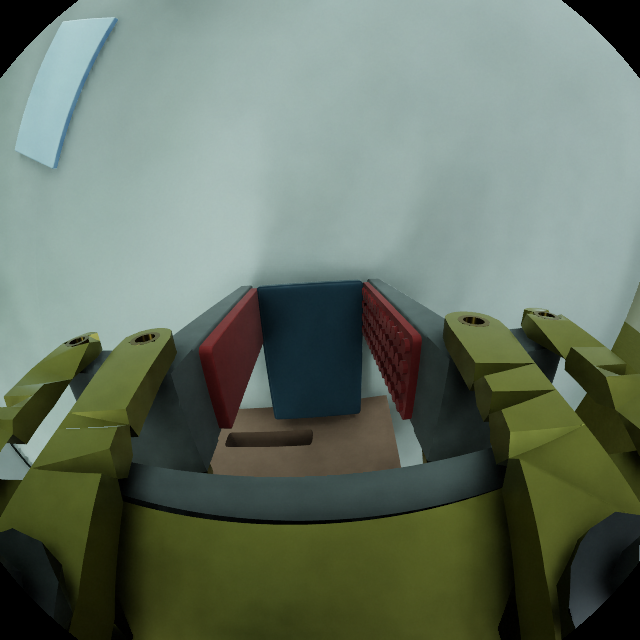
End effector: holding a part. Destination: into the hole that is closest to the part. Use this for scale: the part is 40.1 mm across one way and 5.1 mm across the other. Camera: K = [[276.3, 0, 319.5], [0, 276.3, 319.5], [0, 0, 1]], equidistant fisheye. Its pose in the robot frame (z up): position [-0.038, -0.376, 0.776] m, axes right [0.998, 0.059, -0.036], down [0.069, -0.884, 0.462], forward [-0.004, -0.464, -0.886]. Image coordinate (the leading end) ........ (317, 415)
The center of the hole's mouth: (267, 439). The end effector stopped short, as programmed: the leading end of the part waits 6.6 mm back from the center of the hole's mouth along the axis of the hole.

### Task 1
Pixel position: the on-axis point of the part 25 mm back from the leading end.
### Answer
(314, 369)
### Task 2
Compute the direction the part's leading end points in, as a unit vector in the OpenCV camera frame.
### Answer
[0.05, 0.94, 0.34]
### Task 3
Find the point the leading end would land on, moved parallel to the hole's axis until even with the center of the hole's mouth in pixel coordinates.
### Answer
(320, 424)
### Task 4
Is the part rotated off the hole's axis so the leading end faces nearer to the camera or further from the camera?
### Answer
Nearer
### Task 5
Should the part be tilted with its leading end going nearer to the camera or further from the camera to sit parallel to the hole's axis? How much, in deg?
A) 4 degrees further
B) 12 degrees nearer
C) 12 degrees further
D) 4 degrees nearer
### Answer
A
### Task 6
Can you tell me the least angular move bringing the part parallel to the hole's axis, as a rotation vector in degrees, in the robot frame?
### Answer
[7, 2, 7]
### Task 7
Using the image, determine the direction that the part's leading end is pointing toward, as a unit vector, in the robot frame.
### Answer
[0.11, -0.99, 0.13]
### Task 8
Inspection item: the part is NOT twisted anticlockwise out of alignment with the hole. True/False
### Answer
False
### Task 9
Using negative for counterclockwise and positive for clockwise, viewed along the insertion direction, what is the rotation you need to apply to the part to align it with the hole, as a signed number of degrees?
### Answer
+7°
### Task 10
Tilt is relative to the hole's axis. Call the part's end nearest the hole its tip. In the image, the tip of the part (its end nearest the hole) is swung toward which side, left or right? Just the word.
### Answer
left
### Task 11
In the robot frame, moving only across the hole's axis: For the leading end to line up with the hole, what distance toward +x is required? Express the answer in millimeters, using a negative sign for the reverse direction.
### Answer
-24.8
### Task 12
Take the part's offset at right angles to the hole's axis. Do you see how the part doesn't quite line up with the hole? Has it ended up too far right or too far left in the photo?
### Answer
It's ended up too far right.
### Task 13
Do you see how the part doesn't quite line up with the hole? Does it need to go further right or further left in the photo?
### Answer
It needs to go further left.
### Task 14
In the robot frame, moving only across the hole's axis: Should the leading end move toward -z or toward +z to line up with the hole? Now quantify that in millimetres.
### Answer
+z, 7.6 mm
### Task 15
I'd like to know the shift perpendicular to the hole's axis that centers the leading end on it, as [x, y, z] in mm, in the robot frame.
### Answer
[-24.8, -6.0, 7.6]
